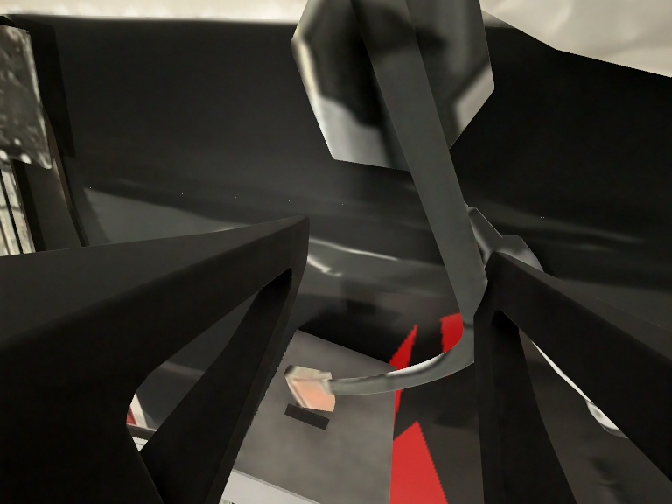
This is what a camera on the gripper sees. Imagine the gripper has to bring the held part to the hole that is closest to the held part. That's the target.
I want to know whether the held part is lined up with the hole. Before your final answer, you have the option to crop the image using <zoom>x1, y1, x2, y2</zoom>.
<zoom>250, 240, 450, 440</zoom>
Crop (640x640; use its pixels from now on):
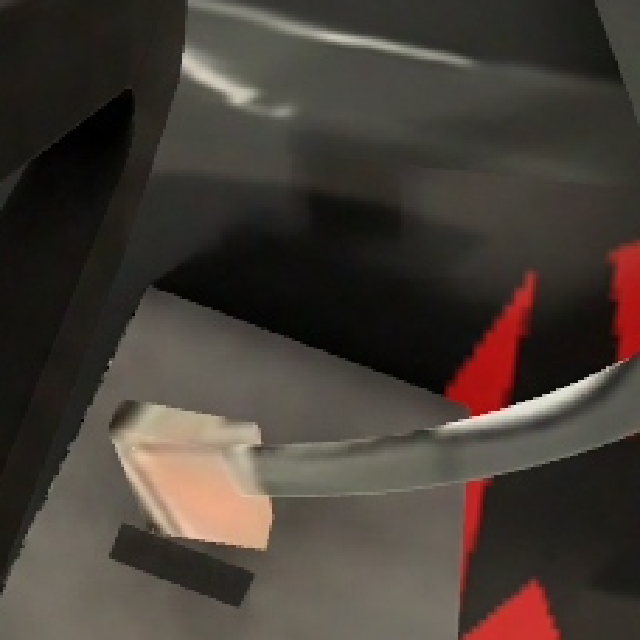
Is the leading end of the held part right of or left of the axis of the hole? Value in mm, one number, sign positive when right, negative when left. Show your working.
Leading end at (200, 527), hole at (182, 565)
Gap along the axis ≈ 8.2 mm
Pushed straight in, it lands at (183, 569)
Its miss has a component of 2.0 px right
Scale that way ≈ 8.27 px/mm
Offset = 2.0 / 8.27 = 0.2 mm
So: +0.2
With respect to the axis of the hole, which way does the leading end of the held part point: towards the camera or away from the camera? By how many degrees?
9 degrees away
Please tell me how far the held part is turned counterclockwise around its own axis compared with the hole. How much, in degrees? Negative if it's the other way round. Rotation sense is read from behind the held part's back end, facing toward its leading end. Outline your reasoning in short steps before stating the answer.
Across its leading end, its midline runs from (149, 516) to (252, 539)
Matched to the hole, that would run from (149, 515) to (252, 540)
So it's rolled about 1° counterclockwise
So: +1
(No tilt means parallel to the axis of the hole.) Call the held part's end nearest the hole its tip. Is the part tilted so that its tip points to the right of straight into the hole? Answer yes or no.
yes
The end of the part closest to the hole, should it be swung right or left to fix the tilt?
It should be swung left.
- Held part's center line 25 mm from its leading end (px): (204, 395)
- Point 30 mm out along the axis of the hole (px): (250, 398)
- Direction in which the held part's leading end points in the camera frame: [-0.06, 0.82, 0.57]
